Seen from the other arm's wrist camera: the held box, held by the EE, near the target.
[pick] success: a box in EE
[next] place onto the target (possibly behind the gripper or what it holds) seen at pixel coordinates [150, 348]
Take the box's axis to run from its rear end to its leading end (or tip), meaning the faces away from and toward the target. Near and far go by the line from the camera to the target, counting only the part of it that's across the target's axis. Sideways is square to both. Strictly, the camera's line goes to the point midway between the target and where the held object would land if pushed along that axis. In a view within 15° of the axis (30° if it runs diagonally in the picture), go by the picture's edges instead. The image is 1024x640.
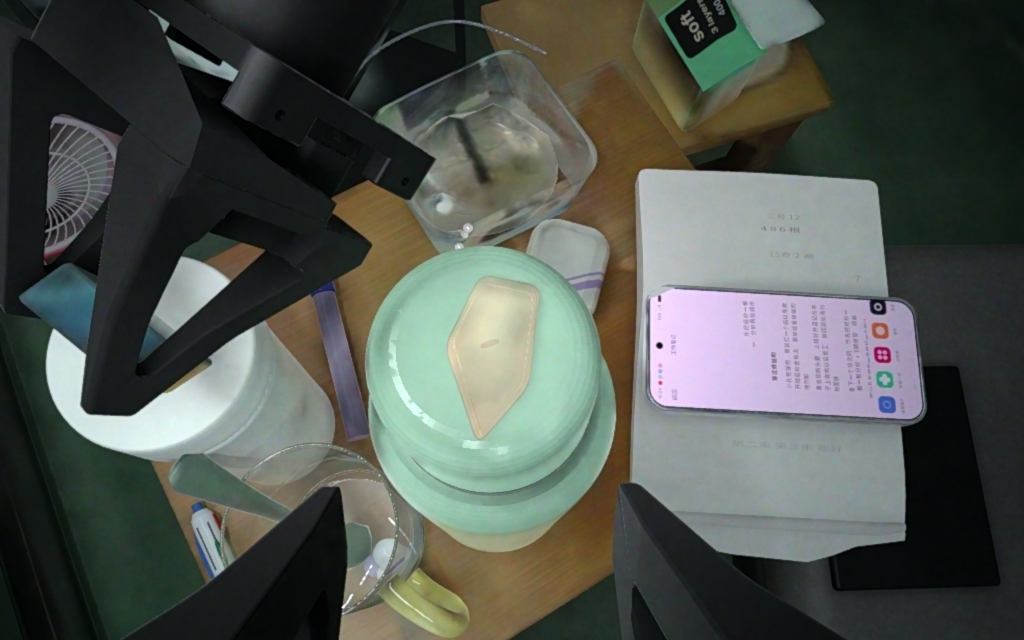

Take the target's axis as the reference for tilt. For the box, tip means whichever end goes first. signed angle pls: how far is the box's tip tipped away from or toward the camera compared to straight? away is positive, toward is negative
-8°
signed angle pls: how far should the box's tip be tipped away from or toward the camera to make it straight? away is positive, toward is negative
+8°
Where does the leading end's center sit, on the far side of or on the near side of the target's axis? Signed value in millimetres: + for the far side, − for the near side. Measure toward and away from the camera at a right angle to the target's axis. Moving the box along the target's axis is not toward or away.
-14.3
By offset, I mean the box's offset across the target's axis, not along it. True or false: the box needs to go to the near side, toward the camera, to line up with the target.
False
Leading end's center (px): [145, 342]
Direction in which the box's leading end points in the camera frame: [0.13, 0.27, 0.95]
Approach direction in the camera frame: [-0.04, 0.29, 0.96]
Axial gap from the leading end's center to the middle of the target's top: 33.3 mm
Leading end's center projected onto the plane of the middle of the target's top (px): [185, 367]
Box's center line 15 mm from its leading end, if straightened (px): [123, 328]
